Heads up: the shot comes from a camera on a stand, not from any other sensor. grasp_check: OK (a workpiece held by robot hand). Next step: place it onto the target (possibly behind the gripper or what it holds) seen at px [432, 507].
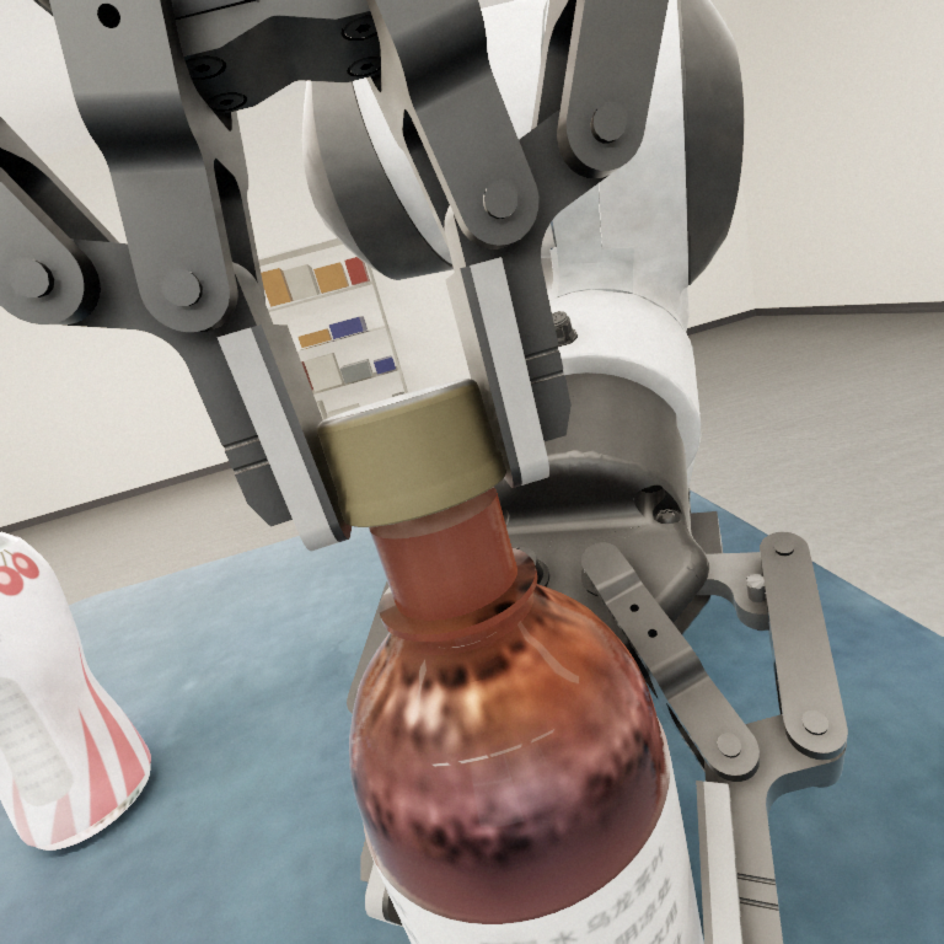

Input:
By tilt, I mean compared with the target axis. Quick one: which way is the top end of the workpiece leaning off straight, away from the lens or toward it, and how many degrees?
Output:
Away from the lens, 5°
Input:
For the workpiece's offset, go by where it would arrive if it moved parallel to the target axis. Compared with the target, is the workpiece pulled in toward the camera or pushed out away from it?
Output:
Pulled in
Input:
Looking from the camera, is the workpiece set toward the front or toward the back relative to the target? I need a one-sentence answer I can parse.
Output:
It is set toward the front.
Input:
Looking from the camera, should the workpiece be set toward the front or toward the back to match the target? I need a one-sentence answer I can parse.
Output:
It should be set toward the back.
